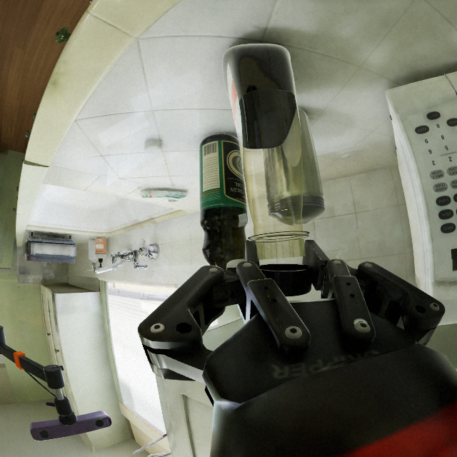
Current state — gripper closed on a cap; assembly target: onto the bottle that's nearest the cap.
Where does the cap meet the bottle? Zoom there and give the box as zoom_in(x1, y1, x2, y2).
zoom_in(240, 230, 340, 330)
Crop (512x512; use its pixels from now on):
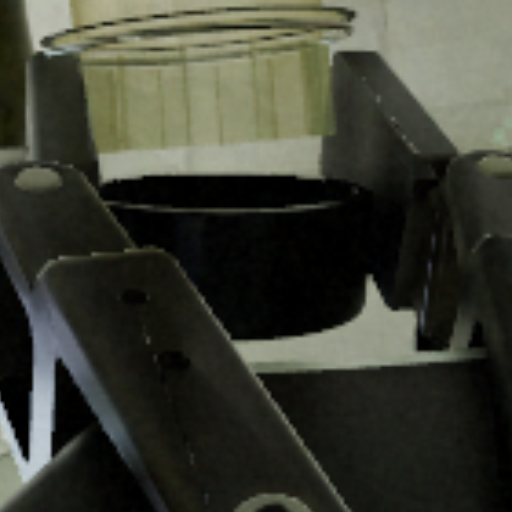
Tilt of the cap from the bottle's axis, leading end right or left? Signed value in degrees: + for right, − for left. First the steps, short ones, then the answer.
Leading end at (222, 189)
10 mm back along its center line: (220, 263)
If it were straight, that would be at (226, 263)
The difference has a component of 6.5 px left
At about 7.49 px/mm, that's 6.5 / 7.49 = 0.9 mm
Its tail end leans asin(0.9 / 10) = 5° that way, so its leading end points right
=> 5
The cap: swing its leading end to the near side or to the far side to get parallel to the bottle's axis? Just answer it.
Far side
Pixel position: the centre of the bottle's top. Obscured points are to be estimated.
(207, 146)
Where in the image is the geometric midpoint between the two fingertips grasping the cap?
(199, 107)
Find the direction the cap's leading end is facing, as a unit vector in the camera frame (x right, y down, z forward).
[0.00, -1.00, 0.04]
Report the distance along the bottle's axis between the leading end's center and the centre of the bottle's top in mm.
5.9 mm
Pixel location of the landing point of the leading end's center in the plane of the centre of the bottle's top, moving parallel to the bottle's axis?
(219, 144)
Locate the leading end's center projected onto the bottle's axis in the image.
(210, 189)
